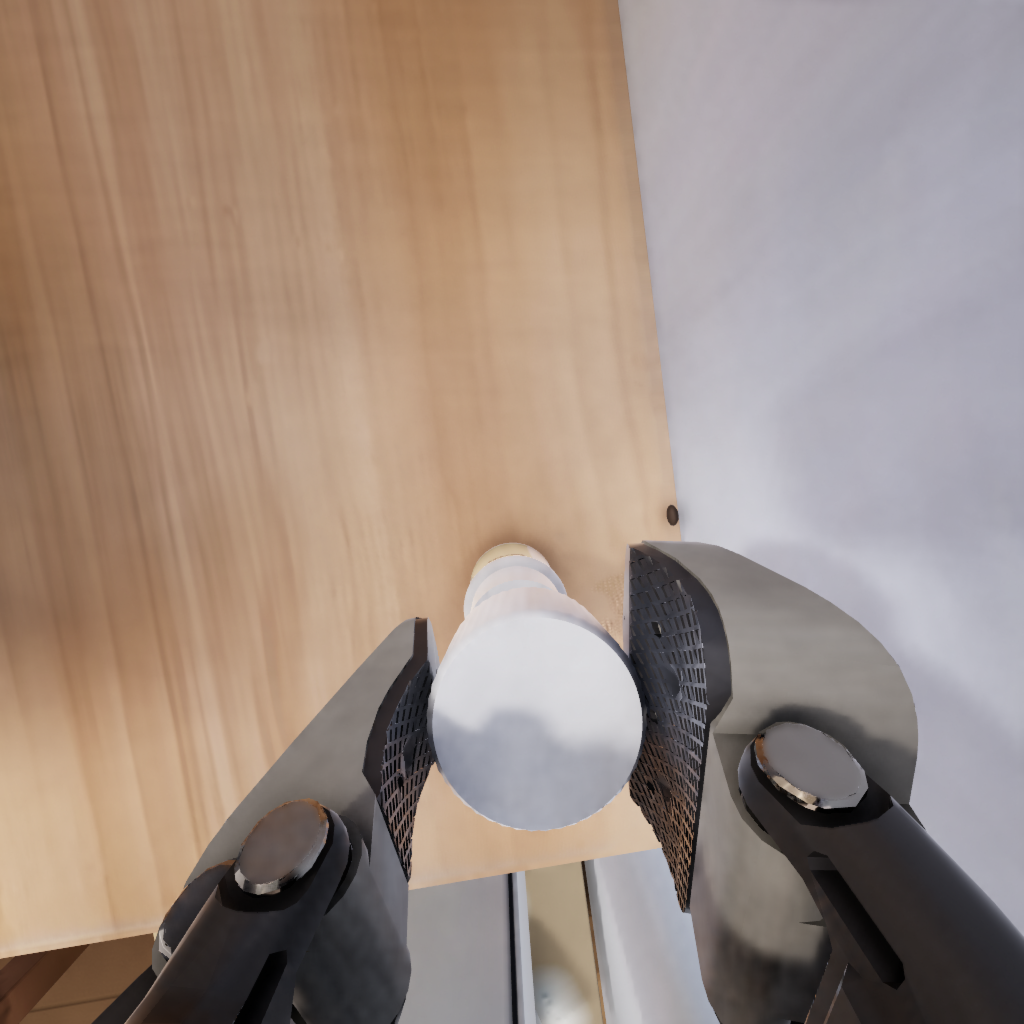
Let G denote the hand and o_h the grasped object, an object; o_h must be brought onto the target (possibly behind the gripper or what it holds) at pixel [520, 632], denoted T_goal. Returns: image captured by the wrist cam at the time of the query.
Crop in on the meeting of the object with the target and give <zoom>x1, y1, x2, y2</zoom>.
<zoom>410, 510, 720, 820</zoom>
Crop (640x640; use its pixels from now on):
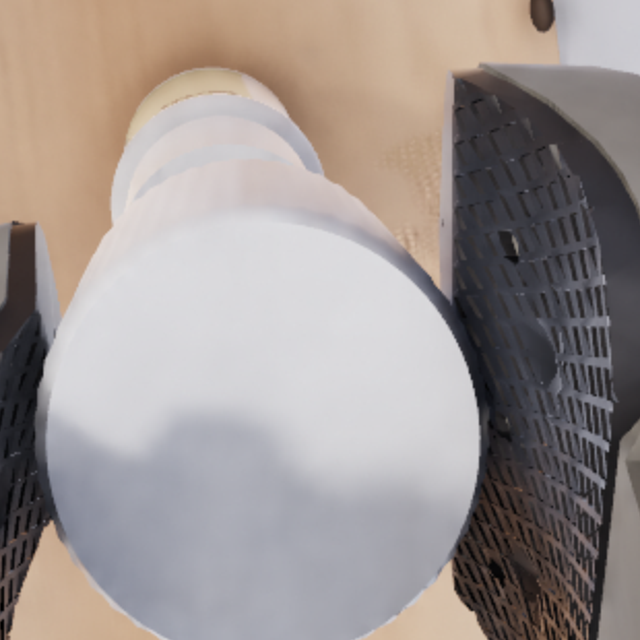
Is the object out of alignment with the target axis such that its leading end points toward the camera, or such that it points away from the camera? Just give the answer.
away
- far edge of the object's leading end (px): (278, 502)
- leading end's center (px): (247, 330)
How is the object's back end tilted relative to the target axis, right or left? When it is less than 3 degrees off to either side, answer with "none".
none
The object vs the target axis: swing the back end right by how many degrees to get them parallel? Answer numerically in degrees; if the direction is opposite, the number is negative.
+1
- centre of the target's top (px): (228, 253)
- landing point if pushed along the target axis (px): (229, 233)
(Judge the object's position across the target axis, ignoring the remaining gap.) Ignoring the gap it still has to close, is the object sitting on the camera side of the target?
Yes
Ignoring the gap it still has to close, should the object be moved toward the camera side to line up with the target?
No
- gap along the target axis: 33 mm
